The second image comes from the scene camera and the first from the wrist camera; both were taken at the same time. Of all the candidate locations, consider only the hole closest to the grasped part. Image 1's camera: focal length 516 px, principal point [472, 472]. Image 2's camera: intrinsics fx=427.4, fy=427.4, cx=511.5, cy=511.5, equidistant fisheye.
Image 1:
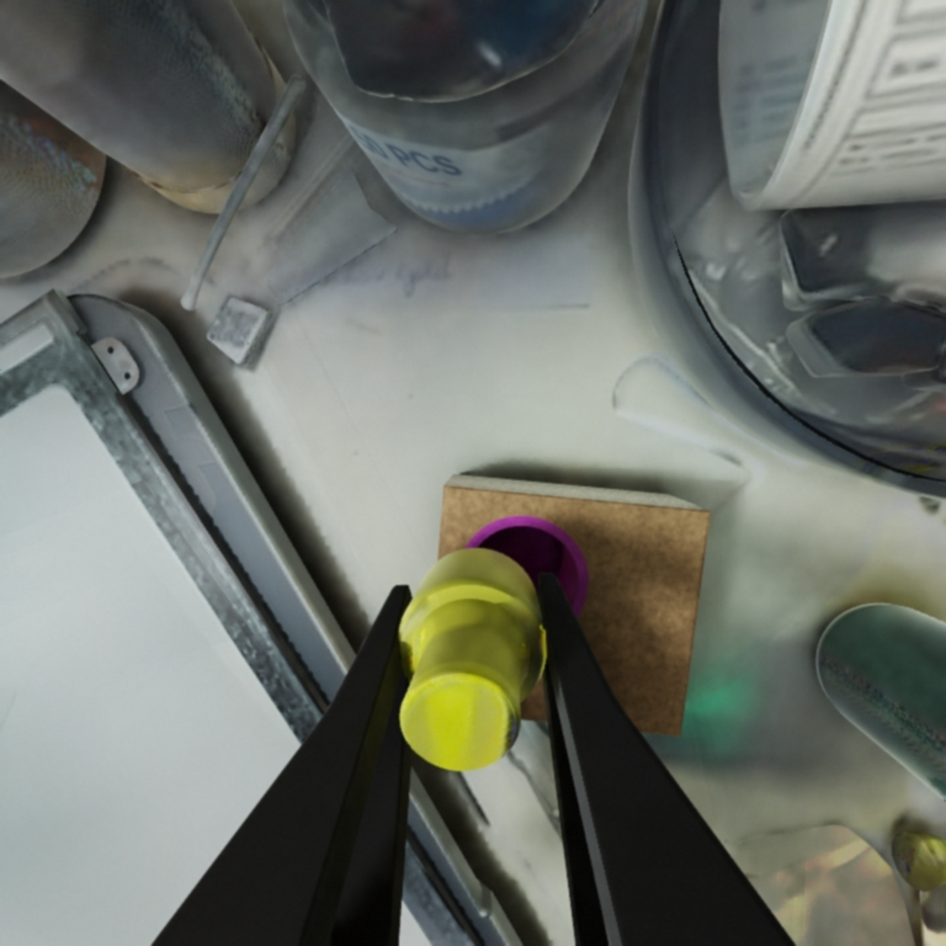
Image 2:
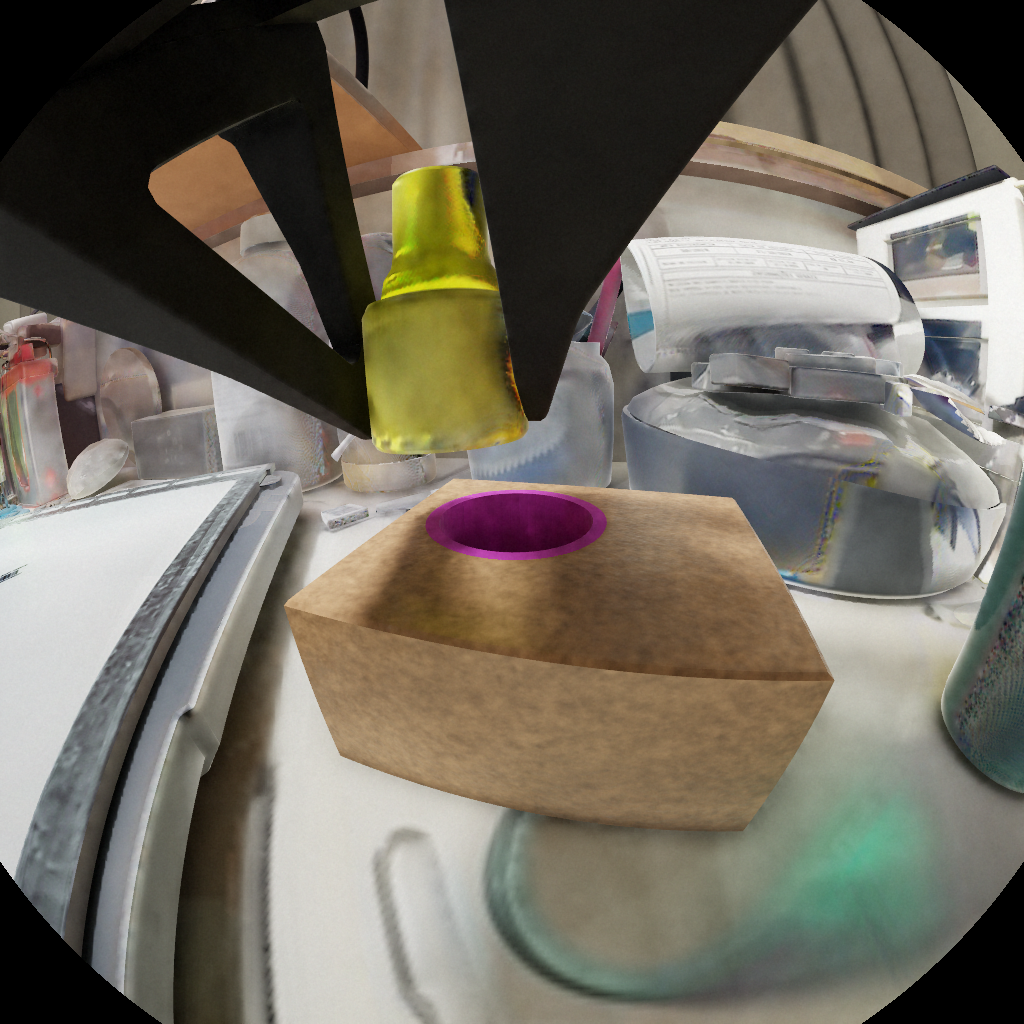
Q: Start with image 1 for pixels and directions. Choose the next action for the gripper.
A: Move the grasped part 11.3 mm right and 1.0 mm towards the camera. Then push it straight in.
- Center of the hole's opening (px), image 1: [522, 581]
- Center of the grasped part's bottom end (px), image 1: [477, 607]
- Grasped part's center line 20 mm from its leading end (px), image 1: [472, 642]
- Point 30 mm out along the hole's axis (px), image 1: [530, 625]
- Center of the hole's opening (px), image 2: [515, 517]
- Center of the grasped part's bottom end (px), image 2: [450, 438]
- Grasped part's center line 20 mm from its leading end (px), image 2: [443, 327]
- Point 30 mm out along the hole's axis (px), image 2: [511, 354]
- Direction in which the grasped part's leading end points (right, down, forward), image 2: [0.04, 0.94, 0.34]
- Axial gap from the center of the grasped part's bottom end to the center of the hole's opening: 15.3 mm
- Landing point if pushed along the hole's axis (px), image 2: [455, 518]
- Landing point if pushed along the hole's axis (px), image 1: [479, 587]
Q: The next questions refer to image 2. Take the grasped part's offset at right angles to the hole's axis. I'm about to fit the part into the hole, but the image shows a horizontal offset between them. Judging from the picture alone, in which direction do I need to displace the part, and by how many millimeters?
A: Right, 11.3 mm.
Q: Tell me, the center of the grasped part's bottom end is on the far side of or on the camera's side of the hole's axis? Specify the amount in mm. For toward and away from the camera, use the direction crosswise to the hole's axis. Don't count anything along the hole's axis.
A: 1.3 mm to the far side
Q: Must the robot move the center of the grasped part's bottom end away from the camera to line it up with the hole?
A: No
